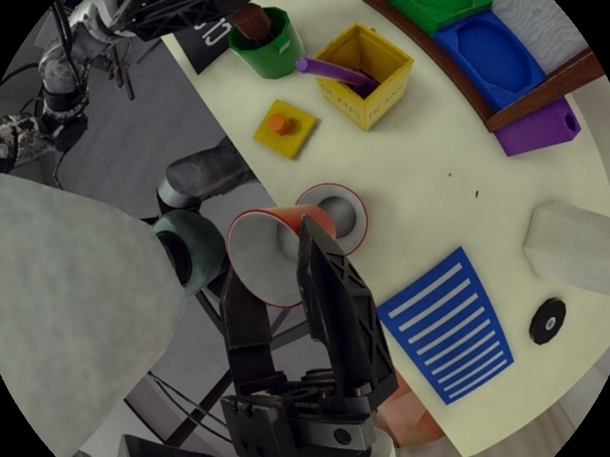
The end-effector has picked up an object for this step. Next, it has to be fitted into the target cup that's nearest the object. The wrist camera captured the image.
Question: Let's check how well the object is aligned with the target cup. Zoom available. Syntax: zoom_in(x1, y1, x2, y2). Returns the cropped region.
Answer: zoom_in(220, 140, 390, 310)
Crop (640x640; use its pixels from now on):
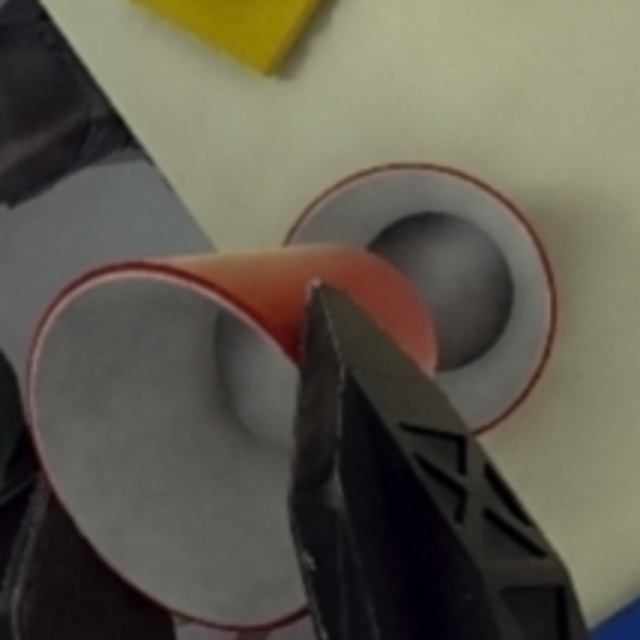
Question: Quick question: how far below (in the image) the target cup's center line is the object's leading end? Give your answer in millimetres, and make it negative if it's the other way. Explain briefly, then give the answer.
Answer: Leading end at (342, 340), target cup at (409, 309)
Gap along the axis ≈ 9.6 mm
Pushed straight in, it lands at (354, 333)
Its miss has a component of 25.6 px down in the image
Scale that way ≈ 5.36 px/mm
Offset = 25.6 / 5.36 = 4.8 mm
Answer: +4.8
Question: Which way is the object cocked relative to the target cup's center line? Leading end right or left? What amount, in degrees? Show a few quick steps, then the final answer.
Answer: Leading end at (342, 340)
50 mm back along its center line: (170, 462)
If it were straight, that would be at (253, 396)
The difference has a component of 92.0 px left
At about 7.43 px/mm, that's 92.0 / 7.43 = 12.4 mm
Its rear end leans asin(12.4 / 50) = 14° that way, so its leading end points right
Answer: Right, 14 degrees
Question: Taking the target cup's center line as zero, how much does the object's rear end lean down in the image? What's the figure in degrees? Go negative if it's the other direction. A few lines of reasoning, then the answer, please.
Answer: Leading end at (342, 340)
50 mm back along its center line: (170, 462)
If it were straight, that would be at (253, 396)
The difference has a component of 76.9 px down in the image
At about 7.67 px/mm, that's 76.9 / 7.67 = 10.0 mm
Its rear end leans asin(10.0 / 50) = 12° that way, so its leading end points up in the image
Answer: +12
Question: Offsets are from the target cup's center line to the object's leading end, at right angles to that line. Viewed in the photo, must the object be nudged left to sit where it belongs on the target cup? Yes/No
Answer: No
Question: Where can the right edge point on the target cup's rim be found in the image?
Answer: (548, 313)
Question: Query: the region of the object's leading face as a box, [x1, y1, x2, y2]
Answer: [257, 242, 437, 432]
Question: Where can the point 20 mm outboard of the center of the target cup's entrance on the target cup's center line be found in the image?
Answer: (391, 322)
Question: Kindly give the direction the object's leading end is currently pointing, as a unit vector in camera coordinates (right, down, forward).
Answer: [0.47, -0.31, 0.83]
